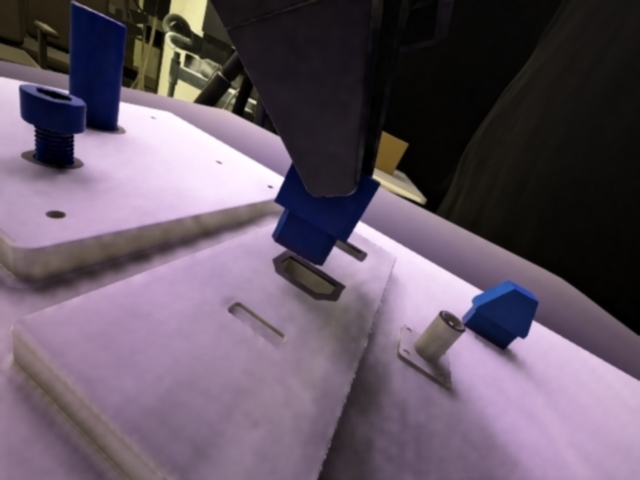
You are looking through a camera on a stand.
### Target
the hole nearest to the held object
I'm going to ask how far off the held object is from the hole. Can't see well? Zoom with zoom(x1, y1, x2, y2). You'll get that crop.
zoom(180, 160, 390, 370)
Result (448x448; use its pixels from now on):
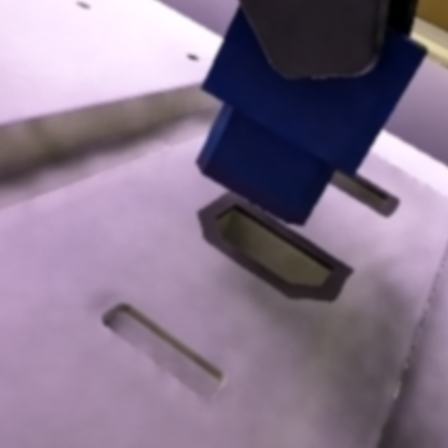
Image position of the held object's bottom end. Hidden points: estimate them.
(253, 190)
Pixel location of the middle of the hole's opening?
(272, 247)
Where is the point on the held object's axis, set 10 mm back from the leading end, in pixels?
(286, 126)
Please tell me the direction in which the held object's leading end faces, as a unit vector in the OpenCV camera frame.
[-0.46, 0.83, 0.33]
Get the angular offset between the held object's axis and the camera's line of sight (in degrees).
66.8
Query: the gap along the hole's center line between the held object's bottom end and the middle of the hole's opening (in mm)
9.2
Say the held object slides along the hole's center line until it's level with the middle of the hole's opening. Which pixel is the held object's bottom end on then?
(228, 243)
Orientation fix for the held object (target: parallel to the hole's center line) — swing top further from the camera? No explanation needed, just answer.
No
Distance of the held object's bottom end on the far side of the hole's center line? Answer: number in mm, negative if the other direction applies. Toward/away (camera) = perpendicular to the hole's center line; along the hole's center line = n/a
-3.9
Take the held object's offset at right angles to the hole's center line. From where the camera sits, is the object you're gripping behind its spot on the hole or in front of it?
In front
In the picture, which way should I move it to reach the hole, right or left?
right
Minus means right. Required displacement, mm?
-5.9 mm
